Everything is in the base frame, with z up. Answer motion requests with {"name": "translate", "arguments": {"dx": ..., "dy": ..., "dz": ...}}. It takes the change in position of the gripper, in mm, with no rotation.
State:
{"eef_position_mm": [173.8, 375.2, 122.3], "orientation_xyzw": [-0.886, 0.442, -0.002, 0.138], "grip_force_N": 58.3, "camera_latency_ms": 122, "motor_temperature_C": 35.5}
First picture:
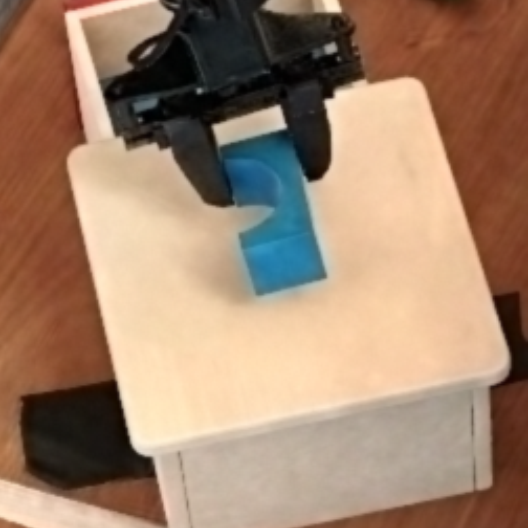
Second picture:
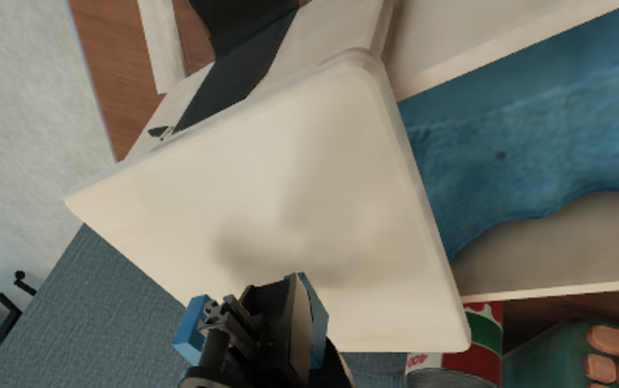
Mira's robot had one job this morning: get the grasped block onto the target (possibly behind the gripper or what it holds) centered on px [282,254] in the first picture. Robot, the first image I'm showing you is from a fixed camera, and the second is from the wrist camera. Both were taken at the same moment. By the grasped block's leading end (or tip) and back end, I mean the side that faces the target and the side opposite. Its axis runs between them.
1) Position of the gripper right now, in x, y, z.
[173.8, 375.2, 122.3]

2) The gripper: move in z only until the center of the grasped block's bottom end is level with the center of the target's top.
{"name": "translate", "arguments": {"dx": 0.0, "dy": 0.0, "dz": -15.1}}

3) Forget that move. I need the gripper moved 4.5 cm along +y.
{"name": "translate", "arguments": {"dx": 0.0, "dy": 45.0, "dz": 0.0}}
